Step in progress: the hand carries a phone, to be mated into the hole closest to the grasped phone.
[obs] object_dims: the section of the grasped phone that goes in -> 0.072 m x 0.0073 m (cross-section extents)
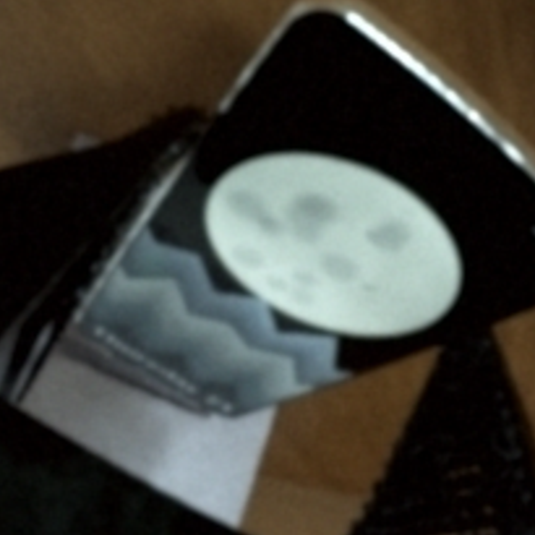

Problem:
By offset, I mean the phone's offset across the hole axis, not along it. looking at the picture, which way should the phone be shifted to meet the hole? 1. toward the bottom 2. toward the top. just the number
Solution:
2
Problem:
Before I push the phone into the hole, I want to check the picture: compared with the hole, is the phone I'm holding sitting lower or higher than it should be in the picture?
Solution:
lower
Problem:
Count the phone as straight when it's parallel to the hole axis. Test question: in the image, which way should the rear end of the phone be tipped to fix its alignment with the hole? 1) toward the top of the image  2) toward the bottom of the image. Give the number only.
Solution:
2
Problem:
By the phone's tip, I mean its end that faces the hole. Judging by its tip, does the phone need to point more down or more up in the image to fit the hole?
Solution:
up
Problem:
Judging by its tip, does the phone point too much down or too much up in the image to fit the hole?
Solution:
down
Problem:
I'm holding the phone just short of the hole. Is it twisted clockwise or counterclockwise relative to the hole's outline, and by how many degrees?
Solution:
Clockwise, 6 degrees.
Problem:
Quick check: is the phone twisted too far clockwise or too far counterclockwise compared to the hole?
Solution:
clockwise
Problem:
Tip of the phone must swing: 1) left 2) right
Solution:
2
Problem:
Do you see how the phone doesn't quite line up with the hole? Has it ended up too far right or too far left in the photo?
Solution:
It's ended up too far left.
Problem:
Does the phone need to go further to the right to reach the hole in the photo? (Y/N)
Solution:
Y
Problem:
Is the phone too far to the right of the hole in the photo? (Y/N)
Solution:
N
